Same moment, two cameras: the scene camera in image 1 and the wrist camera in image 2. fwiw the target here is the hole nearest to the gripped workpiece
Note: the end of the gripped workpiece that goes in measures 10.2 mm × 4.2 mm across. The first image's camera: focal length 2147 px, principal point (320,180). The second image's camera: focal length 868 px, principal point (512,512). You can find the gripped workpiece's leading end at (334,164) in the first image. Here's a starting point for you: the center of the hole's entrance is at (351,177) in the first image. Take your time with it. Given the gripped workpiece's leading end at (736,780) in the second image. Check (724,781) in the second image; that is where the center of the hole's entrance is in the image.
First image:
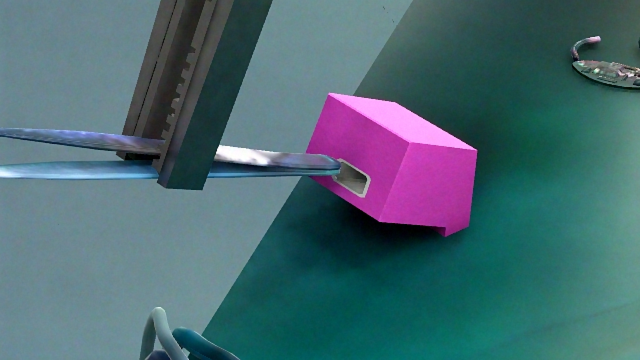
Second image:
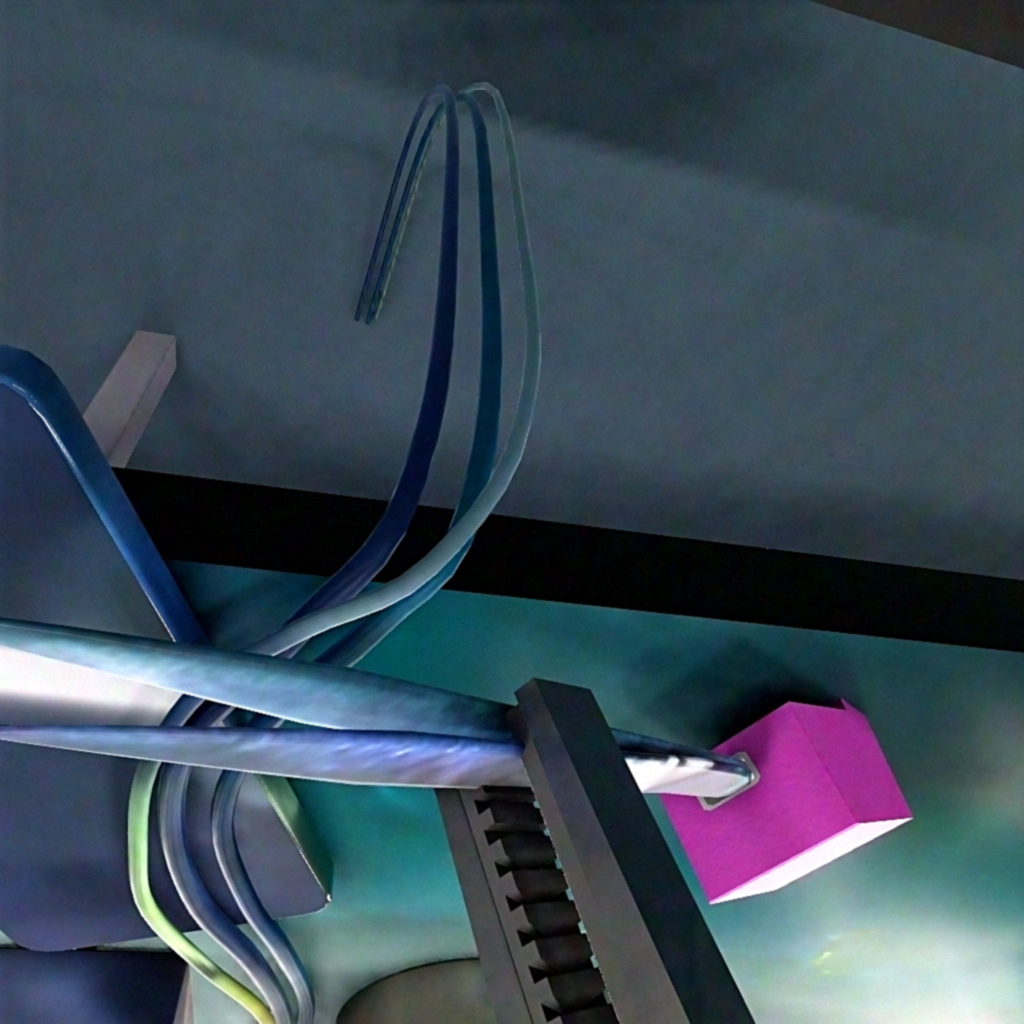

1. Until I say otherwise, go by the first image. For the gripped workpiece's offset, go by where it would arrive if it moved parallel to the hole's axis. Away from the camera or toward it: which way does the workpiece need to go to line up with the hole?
toward
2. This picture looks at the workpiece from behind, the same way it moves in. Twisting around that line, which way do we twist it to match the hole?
Clockwise.
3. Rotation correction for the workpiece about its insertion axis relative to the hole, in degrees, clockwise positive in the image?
+3
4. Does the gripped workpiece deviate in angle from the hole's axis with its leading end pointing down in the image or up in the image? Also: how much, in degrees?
3° up
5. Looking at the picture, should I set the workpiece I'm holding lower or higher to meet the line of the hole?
lower
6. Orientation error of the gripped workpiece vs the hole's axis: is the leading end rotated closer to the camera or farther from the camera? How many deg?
2° closer
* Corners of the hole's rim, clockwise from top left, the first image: (340,160), (368,177), (361,195), (333,178)
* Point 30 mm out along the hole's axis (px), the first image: (276,170)
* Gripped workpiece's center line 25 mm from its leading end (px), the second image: (663,770)
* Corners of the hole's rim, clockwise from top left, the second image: (695,782), (741,753), (755,780), (708,808)
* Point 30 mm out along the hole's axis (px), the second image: (638,781)
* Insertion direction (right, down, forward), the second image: [0.65, 0.22, 0.73]
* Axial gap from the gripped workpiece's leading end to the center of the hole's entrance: 3.9 mm
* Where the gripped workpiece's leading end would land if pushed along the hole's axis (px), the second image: (746,780)
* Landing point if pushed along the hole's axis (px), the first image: (343,165)
